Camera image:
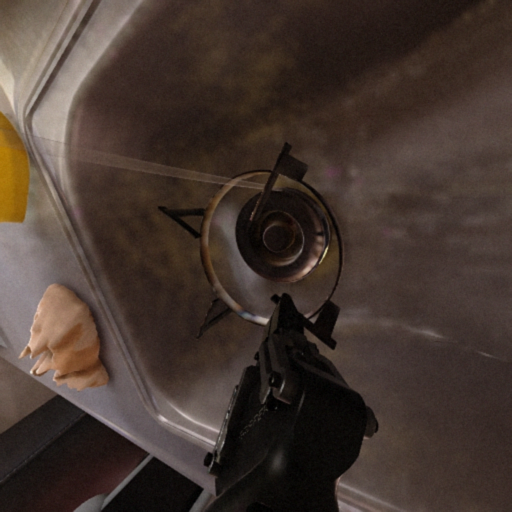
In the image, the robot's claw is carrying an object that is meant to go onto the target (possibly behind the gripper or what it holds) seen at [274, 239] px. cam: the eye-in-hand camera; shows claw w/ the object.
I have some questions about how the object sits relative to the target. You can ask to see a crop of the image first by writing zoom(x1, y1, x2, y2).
zoom(180, 150, 410, 380)
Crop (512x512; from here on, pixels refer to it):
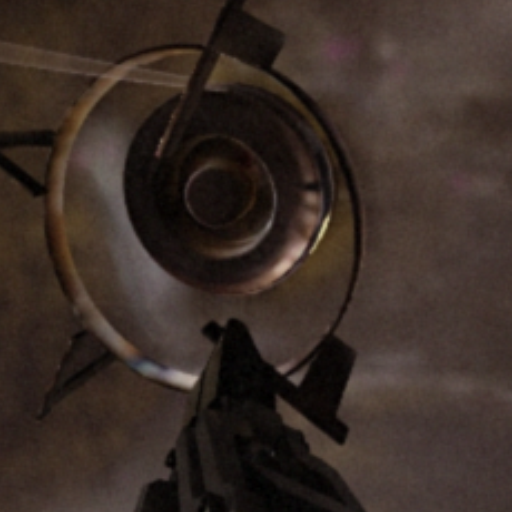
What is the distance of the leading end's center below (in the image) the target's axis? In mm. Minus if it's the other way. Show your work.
Leading end at (185, 227), target at (210, 199)
Gap along the axis ≈ 56.7 mm
Pushed straight on, it lands at (222, 202)
Its miss has a component of 1.6 px down in the image
Scale that way ≈ 1.47 px/mm
Offset = 1.6 / 1.47 = 1.1 mm
=> 1.1
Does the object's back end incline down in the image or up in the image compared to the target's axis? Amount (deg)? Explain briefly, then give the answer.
Leading end at (185, 227)
50 mm back along its center line: (134, 248)
If it were straight, that would be at (138, 258)
The difference has a component of 9.3 px up in the image
At about 2.01 px/mm, that's 9.3 / 2.01 = 4.6 mm
Its back end leans asin(4.6 / 50) = 5° that way, so its leading end points down in the image
=> up, 5 deg
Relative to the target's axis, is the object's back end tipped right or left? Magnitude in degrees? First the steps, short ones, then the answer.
Leading end at (185, 227)
50 mm back along its center line: (134, 248)
If it were straight, that would be at (138, 258)
The difference has a component of 4.1 px left
At about 1.89 px/mm, that's 4.1 / 1.89 = 2.2 mm
Its back end leans asin(2.2 / 50) = 3° that way, so its leading end points right
=> left, 3 deg
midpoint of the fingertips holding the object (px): (231, 321)
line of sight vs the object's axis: 31 deg
